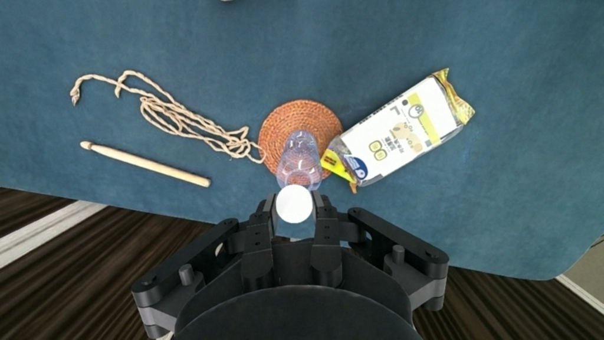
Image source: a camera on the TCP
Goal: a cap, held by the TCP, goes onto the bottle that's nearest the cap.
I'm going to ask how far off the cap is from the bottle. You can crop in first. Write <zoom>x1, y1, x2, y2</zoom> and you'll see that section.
<zoom>240, 150, 340, 250</zoom>
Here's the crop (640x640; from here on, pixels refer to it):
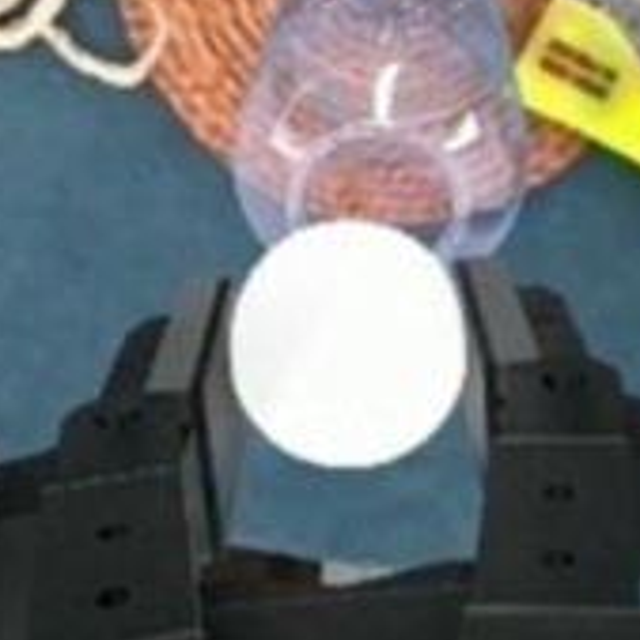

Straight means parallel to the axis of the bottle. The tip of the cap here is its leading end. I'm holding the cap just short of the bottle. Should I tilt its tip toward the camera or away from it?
Toward the camera.

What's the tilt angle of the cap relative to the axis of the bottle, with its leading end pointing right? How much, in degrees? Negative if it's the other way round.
-1.2

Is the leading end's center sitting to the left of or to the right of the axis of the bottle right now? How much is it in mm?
2.6 mm left

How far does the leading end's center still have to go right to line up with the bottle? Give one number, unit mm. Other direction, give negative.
2.6

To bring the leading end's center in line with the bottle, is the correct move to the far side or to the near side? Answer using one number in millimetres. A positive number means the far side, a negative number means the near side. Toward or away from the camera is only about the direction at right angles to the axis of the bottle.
-0.9
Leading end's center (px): [348, 332]
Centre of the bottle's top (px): [377, 206]
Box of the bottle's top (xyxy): [285, 120, 470, 287]
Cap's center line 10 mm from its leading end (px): [347, 351]
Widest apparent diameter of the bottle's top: 186 px
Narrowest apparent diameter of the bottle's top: 166 px
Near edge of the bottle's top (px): [386, 120]
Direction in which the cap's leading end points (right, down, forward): [-0.03, -0.10, 0.99]
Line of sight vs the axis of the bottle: 25.2°
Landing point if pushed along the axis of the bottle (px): [361, 209]
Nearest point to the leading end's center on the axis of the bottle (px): [368, 327]
